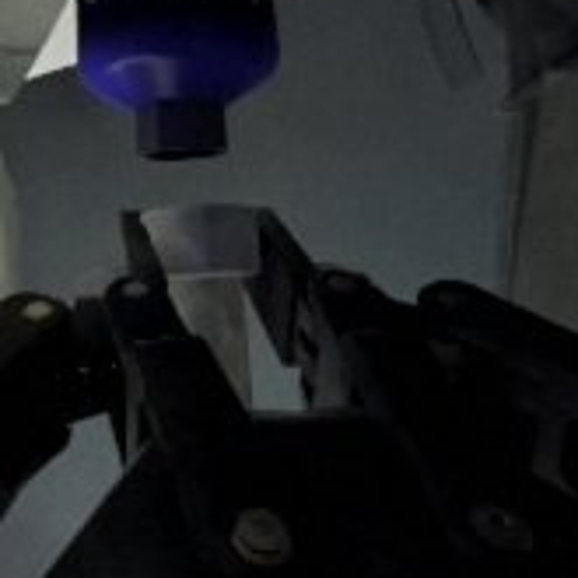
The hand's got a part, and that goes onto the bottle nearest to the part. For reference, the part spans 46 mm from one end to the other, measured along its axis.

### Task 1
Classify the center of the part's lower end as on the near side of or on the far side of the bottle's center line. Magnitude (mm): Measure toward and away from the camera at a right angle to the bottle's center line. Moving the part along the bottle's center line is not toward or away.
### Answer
Can't tell exactly from this view: probably between 17 mm to the near side and 8 mm to the far side. A closer look or another angle would help.
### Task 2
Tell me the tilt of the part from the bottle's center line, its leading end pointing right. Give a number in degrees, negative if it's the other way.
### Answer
-1
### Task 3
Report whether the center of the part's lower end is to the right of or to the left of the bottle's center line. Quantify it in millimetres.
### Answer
Right, 3 mm
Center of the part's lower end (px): (198, 213)
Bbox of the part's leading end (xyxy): [140, 203, 256, 221]
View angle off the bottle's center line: 82°
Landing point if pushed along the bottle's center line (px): (194, 156)
